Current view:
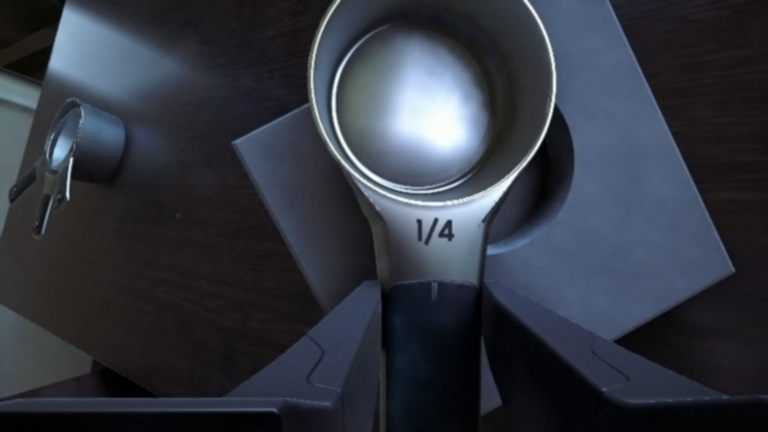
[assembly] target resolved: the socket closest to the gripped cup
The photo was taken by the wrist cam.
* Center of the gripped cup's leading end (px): (417, 105)
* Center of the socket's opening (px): (484, 161)
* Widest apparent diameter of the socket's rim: 188 px
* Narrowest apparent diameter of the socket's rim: 182 px
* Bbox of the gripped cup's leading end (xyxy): [326, 12, 505, 195]
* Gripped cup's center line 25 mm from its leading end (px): (434, 82)
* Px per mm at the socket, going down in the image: 3.3
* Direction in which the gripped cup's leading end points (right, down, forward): [-0.08, -0.05, 1.00]
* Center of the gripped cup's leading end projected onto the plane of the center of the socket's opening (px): (416, 107)
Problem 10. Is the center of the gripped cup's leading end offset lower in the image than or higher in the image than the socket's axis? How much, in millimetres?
Higher, 16 mm
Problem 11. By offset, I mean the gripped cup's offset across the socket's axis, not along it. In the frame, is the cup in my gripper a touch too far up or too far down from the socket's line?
up
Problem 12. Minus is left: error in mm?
-21 mm
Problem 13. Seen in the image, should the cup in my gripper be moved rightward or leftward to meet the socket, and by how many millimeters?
Rightward, 21 mm
